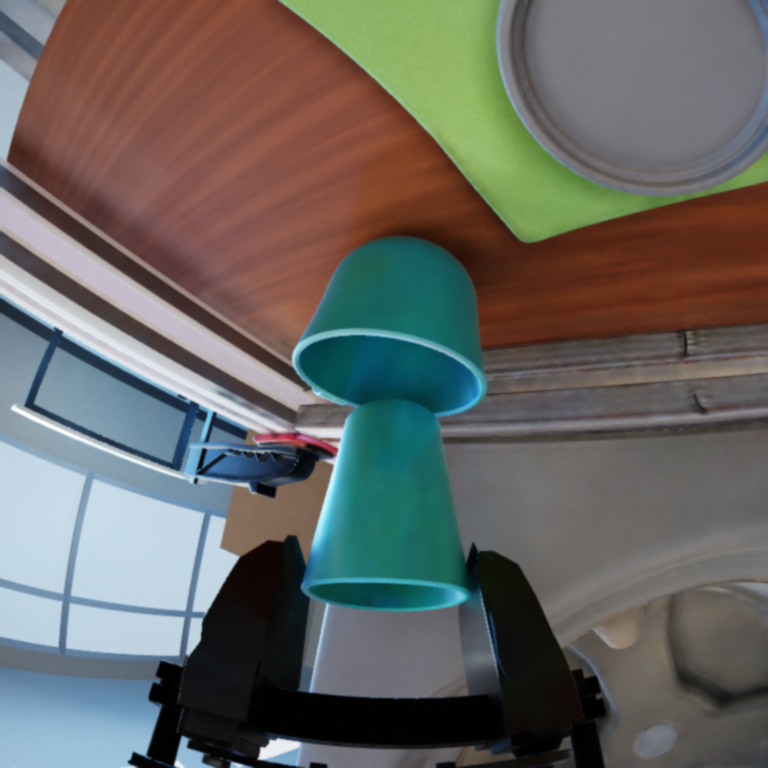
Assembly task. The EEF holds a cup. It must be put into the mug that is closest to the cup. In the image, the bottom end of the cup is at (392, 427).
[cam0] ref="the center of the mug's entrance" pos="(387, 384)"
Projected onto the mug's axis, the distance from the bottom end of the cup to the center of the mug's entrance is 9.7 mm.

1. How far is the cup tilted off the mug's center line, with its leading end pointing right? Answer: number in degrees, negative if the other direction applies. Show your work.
Leading end at (392, 427)
50 mm back along its center line: (386, 587)
If it were straight, that would be at (364, 587)
The difference has a component of 18.8 px right
At about 3.7 px/mm, that's 18.8 / 3.7 = 5.1 mm
Its back end leans asin(5.1 / 50) = 6° that way, so its leading end points left
Answer: -6

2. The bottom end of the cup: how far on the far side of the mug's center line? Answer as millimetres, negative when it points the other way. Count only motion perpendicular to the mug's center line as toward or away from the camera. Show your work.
Leading end at (392, 427), mug at (387, 384)
Gap along the axis ≈ 9.7 mm
Pushed straight in, it lands at (397, 399)
Its miss has a component of 13.4 px farther from the camera
Scale that way ≈ 1.19 px/mm
Offset = 13.4 / 1.19 = 11.3 mm
Answer: 11.3

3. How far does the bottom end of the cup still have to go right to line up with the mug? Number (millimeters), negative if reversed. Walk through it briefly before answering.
Leading end at (392, 427), mug at (387, 384)
Gap along the axis ≈ 9.7 mm
Pushed straight in, it lands at (397, 399)
Its miss has a component of 12.1 px right
Scale that way ≈ 3.23 px/mm
Offset = 12.1 / 3.23 = 3.7 mm
Answer: -3.7

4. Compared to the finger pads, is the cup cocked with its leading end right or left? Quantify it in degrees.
1° right

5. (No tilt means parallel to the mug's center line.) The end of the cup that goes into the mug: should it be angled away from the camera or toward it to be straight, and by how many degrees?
Toward the camera, 20°

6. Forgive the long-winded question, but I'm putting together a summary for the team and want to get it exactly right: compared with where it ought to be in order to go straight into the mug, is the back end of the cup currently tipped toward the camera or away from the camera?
Toward
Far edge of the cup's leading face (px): (389, 453)
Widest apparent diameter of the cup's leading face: 95 px
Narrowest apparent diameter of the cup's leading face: 56 px
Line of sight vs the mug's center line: 67°
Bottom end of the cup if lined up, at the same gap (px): (382, 414)
